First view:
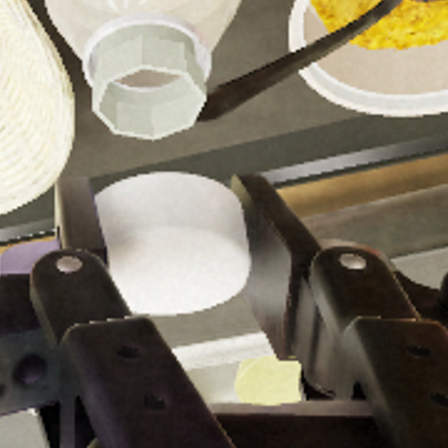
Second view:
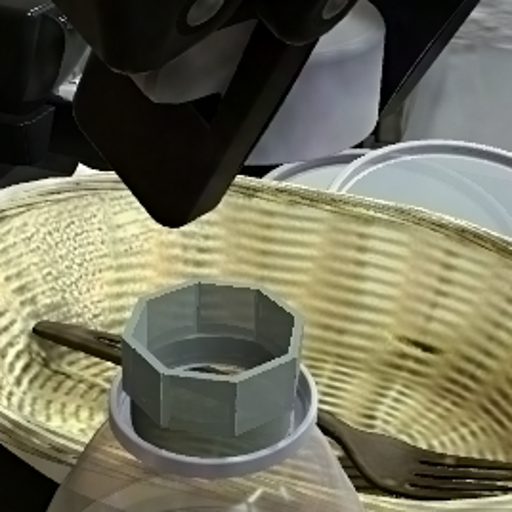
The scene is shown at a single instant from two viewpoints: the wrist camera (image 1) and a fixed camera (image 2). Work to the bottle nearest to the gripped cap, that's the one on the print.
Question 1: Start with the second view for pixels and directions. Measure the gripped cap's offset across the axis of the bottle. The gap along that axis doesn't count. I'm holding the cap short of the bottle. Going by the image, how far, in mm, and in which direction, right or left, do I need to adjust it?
4 mm, left
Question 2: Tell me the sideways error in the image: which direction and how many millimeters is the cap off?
Right, 4 mm
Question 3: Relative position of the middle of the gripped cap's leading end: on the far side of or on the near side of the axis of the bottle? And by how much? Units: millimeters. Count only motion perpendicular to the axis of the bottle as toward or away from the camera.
near side, 4 mm
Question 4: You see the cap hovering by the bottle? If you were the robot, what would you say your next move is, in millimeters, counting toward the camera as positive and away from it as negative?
-4 mm
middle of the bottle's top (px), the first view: (149, 104)
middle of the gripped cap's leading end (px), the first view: (162, 219)
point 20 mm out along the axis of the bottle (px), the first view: (154, 167)
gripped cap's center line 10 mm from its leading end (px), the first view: (165, 260)
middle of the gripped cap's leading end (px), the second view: (250, 108)
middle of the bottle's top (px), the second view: (214, 325)
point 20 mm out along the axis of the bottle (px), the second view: (217, 213)
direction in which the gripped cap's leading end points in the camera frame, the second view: [-0.06, 0.86, 0.51]
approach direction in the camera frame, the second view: [-0.07, 0.86, 0.50]
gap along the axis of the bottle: 38 mm
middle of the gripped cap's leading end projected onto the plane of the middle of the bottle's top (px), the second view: (241, 340)
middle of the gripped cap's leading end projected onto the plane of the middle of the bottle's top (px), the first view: (151, 89)
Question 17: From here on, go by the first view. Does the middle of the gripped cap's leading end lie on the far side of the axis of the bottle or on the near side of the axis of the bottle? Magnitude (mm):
near side, 6 mm
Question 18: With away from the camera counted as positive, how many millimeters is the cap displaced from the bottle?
-6 mm
